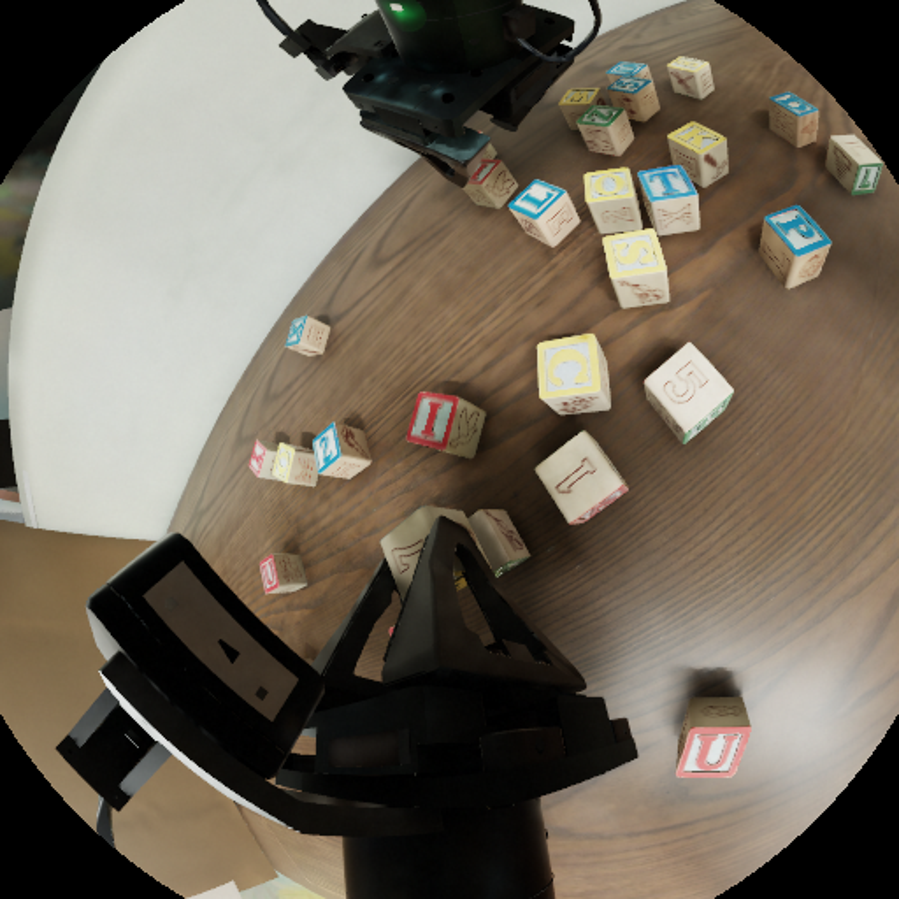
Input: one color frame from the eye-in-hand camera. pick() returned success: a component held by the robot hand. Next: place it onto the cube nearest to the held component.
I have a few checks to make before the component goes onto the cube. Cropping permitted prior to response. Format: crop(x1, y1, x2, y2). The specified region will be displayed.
crop(350, 480, 530, 660)
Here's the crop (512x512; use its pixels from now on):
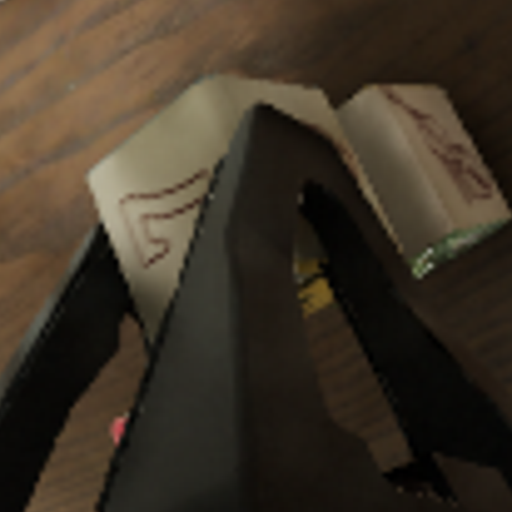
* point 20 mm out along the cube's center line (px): (281, 208)
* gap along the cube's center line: 11.6 mm
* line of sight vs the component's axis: 36 degrees
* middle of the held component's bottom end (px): (300, 215)
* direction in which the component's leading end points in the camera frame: [0.60, 0.22, 0.77]
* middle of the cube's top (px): (345, 200)
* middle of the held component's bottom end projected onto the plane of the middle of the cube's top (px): (337, 210)
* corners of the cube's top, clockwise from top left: (251, 165), (368, 83), (451, 236), (322, 311)

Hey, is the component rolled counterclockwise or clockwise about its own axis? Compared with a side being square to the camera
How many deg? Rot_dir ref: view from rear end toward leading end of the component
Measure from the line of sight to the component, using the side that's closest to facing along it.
counterclockwise, 29 degrees
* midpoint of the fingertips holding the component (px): (208, 177)

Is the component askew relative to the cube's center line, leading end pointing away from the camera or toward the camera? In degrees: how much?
toward, 3 degrees

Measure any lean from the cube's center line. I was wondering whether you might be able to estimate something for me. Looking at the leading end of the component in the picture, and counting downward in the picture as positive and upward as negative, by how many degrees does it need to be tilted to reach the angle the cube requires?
-4°

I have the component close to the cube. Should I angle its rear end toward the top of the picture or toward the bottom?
Bottom
